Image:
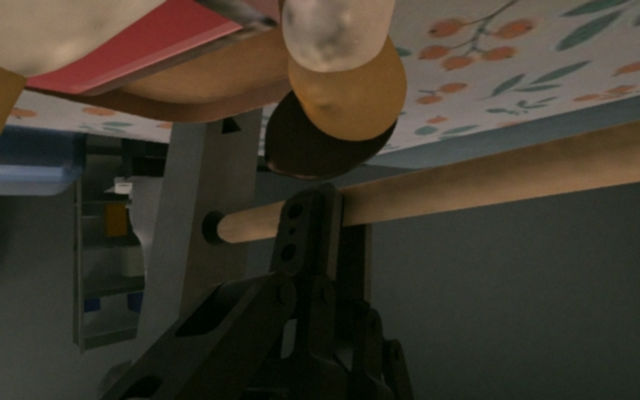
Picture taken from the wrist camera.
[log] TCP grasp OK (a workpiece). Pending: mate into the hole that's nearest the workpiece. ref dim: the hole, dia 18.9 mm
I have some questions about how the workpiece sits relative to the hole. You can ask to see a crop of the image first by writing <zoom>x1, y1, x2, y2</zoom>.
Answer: <zoom>140, 130, 300, 290</zoom>
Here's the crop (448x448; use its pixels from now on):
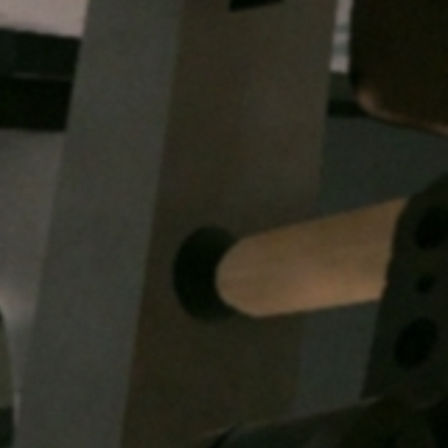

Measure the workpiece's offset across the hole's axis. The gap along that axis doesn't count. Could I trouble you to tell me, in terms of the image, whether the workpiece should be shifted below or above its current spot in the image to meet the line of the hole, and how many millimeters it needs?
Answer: Above, 1 mm

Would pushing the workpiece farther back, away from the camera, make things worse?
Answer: No

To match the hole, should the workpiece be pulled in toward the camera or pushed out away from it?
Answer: Pushed out

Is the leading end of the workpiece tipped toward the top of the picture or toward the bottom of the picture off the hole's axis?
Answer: Down

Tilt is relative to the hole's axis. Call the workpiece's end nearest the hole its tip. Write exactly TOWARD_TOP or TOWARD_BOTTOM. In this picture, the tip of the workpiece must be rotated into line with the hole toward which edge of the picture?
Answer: TOWARD_TOP

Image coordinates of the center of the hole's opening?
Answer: (213, 275)

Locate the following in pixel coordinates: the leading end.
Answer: (238, 279)

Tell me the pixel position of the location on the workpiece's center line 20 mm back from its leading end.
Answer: (313, 265)

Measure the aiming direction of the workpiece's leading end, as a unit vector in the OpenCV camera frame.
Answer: [-0.80, 0.18, 0.58]

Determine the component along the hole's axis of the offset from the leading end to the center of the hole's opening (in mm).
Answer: 12

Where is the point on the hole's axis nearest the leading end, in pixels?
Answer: (256, 272)

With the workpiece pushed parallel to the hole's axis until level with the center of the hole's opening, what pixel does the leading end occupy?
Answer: (195, 282)

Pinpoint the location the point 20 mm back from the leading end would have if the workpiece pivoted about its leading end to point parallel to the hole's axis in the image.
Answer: (316, 274)
